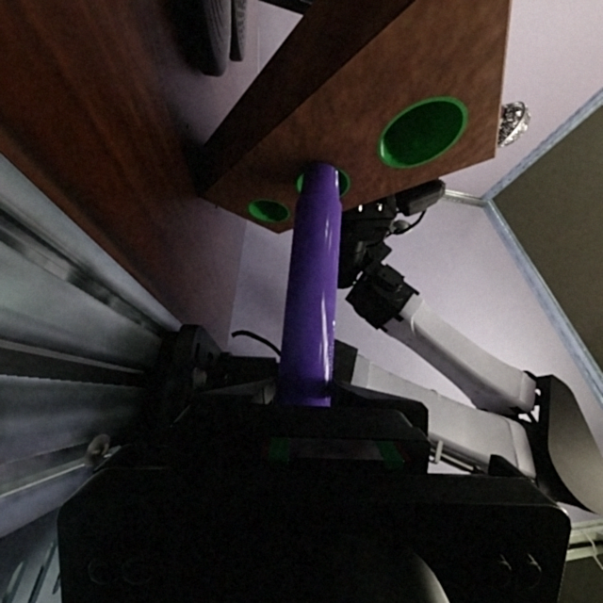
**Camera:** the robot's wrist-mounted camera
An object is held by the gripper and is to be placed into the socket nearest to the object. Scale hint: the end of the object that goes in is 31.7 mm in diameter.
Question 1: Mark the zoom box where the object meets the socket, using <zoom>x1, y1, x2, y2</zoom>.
<zoom>200, 110, 440, 350</zoom>
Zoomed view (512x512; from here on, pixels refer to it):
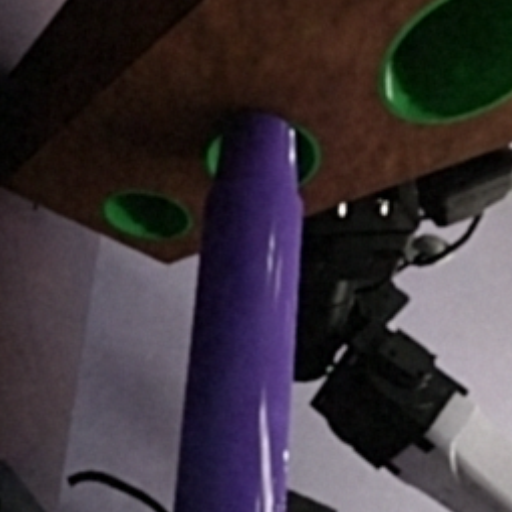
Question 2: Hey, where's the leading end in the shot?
[258, 140]
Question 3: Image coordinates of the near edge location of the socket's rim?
[263, 121]
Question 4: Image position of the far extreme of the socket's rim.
[259, 193]
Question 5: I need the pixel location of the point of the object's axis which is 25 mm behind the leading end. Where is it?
[252, 214]
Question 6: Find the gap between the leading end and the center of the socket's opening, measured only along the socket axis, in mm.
0.9
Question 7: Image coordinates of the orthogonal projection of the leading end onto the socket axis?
[260, 164]
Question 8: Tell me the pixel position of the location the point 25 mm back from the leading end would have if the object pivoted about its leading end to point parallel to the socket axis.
[253, 213]
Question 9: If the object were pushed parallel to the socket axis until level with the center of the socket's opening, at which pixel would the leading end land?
[258, 137]
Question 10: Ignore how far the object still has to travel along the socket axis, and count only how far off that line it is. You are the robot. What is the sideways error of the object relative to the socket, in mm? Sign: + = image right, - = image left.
-1.4 mm
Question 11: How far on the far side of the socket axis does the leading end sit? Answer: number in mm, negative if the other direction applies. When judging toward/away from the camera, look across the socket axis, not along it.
-12.0
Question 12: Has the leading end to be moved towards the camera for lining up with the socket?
no
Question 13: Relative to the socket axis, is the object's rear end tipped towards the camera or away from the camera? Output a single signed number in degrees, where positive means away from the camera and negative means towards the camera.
0
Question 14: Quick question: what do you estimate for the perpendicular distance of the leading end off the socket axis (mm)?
12.0
